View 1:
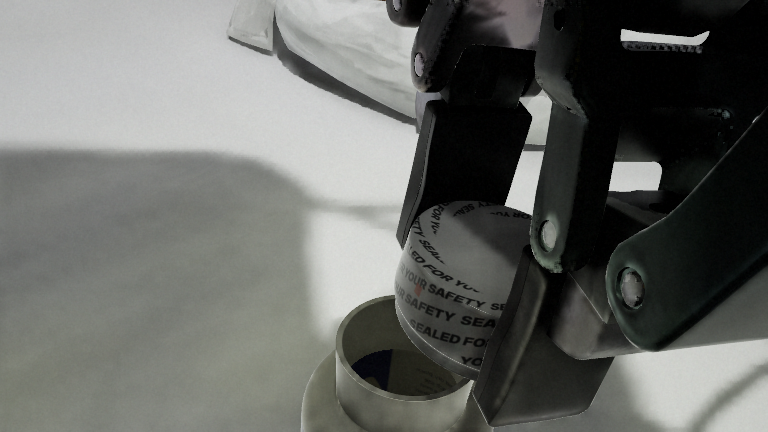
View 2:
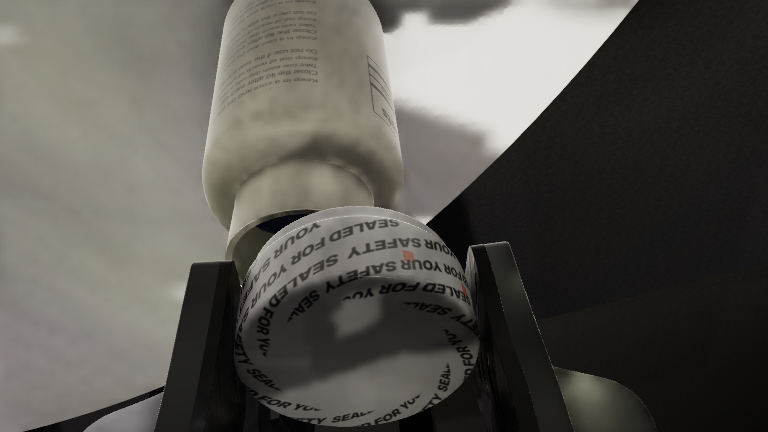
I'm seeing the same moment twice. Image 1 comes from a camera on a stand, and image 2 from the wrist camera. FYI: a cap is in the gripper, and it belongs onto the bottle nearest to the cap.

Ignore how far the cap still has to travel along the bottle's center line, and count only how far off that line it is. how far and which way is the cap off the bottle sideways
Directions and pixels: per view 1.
14.4 mm right

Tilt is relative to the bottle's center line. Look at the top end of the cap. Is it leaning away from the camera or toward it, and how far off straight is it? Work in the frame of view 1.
Away from the camera, 4 degrees

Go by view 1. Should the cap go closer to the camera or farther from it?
Farther

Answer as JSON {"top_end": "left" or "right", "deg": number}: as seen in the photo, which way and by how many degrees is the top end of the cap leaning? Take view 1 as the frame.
{"top_end": "right", "deg": 8}

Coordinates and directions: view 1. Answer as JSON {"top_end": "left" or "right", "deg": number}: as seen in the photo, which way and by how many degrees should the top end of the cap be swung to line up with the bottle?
{"top_end": "left", "deg": 8}

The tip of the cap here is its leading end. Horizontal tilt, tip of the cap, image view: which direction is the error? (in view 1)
Left
